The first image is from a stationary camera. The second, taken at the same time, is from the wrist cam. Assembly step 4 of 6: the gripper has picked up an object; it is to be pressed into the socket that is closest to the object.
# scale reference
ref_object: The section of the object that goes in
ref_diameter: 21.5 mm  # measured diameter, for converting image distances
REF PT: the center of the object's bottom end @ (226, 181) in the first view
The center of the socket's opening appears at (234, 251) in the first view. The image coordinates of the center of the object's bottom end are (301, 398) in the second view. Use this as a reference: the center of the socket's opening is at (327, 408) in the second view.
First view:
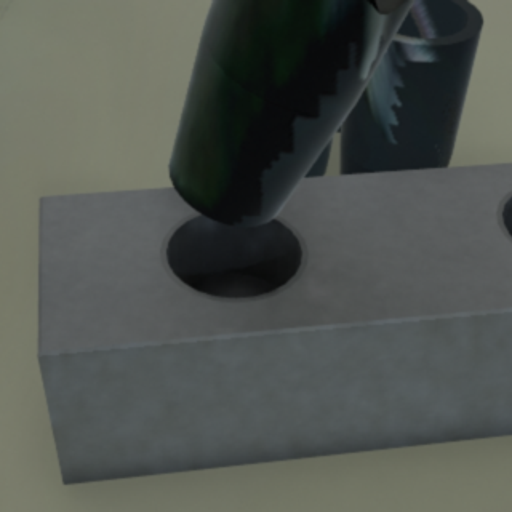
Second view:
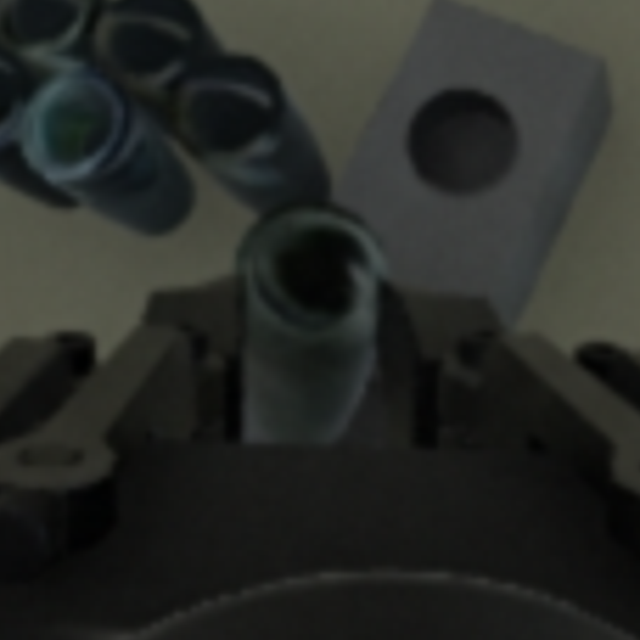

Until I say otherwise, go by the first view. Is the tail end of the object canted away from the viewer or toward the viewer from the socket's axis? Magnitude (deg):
6° toward
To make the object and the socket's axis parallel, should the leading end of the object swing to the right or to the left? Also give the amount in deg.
18° right
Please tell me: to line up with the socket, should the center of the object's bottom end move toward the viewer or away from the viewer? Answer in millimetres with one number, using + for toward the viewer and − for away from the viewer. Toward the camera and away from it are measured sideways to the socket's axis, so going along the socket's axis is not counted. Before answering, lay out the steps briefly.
The first view: leading end at (226, 181), socket at (234, 251)
The second view: leading end at (301, 398), socket at (327, 408)
Let g be the gap along the axis, d the offset away from the first view's camera, and s the offset to the right in the first view
s ≈ -1.4 mm
In the first view it looks 10.7 mm out along the axis: 0.76 g + 0.65 d = 10.7
In the second view it looks 4.9 mm out along the axis: 0.28 g + 0.96 d - 0.02 s = 4.9
Solving: g = 13.0 mm, d = 1.3 mm
Final answer: 1.3
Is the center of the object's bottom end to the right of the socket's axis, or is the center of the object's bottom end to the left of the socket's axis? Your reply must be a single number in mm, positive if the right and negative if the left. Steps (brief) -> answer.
Leading end at (226, 181), socket at (234, 251)
Gap along the axis ≈ 13.0 mm
Pushed straight in, it lands at (225, 246)
Its miss has a component of 8.4 px to the left
Scale that way ≈ 6.08 px/mm
Offset = 8.4 / 6.08 = 1.4 mm
Final answer: -1.4
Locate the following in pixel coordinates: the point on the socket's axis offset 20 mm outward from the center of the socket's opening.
(236, 148)
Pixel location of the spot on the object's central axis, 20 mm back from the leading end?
(274, 79)
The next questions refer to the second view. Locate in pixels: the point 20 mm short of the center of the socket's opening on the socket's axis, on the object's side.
(302, 389)
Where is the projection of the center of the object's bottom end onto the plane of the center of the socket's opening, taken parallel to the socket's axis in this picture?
(318, 410)
